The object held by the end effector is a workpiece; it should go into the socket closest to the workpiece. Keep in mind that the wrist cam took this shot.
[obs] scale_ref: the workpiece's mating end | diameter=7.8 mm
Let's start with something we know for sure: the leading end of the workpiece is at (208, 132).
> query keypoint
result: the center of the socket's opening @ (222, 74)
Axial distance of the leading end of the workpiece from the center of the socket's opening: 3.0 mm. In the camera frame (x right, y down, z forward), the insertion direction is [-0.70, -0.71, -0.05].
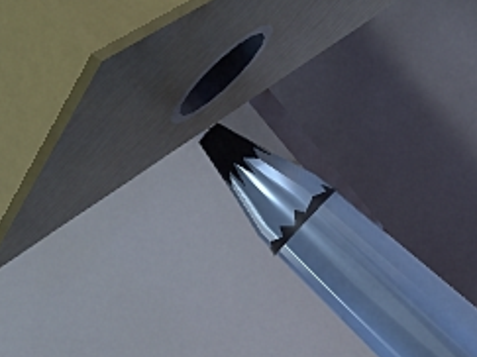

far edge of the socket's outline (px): (230, 83)
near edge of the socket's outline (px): (214, 64)
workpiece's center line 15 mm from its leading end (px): (349, 261)
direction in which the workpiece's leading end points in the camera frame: [-0.72, -0.68, -0.12]
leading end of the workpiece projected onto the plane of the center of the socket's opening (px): (181, 105)
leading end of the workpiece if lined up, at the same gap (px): (248, 100)
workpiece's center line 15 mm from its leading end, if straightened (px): (343, 266)

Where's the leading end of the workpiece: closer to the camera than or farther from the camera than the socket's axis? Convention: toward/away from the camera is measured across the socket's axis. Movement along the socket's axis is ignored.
closer

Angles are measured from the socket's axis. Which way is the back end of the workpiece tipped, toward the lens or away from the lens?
Away from the lens
